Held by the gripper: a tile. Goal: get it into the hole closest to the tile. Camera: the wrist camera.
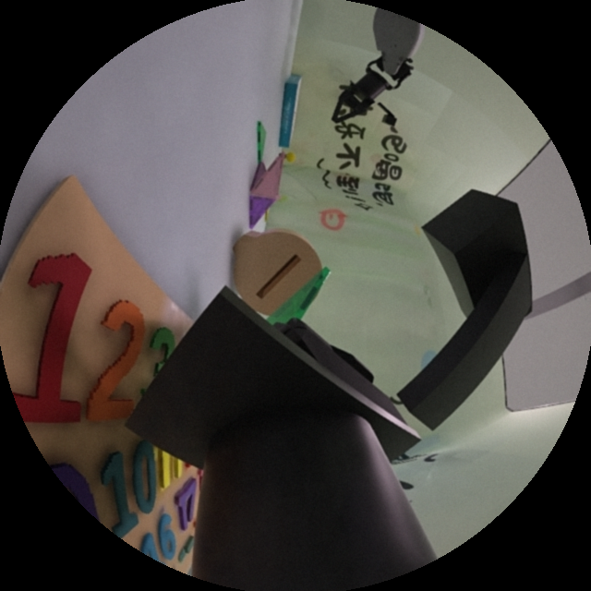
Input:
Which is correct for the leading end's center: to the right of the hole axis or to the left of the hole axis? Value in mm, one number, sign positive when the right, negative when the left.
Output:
+19.9
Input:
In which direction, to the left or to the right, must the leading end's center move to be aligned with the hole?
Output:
left
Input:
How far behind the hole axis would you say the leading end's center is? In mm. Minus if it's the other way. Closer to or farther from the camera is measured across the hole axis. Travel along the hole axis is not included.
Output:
-16.3
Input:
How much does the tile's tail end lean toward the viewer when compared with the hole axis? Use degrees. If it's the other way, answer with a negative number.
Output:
-2.4
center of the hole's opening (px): (277,277)
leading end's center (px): (296,296)
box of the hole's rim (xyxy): [255, 253, 301, 299]
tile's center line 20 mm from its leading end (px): (296,307)
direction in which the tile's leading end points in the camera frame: [0.01, -0.43, 0.90]
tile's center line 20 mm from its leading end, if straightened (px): (297,306)
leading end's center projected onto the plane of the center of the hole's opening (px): (293,266)
